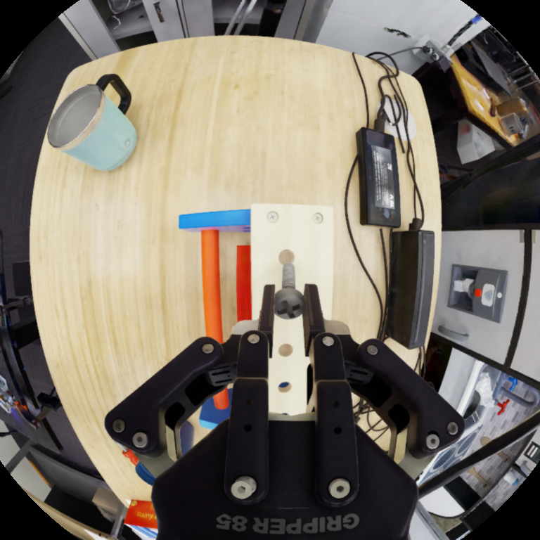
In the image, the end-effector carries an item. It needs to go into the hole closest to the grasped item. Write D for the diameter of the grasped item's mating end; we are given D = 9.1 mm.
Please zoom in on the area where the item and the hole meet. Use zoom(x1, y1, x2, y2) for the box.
zoom(250, 230, 350, 330)
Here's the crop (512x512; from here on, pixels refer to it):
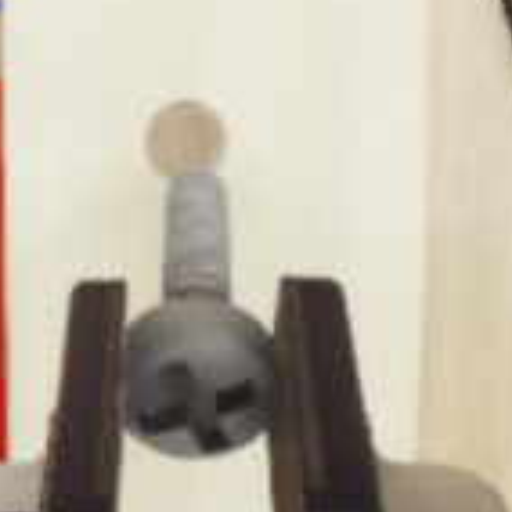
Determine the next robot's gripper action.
Tilt the item's rear end 10° right and 26° up in the image, pivoting on its leading end. Move the item 5.4 mm up in the image. Then guide it straight in.
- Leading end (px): (197, 180)
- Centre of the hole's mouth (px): (186, 141)
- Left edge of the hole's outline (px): (147, 141)
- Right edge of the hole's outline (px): (224, 141)
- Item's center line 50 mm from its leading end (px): (195, 408)
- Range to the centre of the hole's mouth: 18.2 cm
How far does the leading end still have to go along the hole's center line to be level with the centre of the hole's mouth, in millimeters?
Hard to tell from nearly end-on: probably 6 to 25 mm. A side view would settle it.
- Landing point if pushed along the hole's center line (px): (186, 176)
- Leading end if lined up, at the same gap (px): (197, 144)
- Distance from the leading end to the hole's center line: 5.4 mm
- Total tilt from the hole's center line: 29°
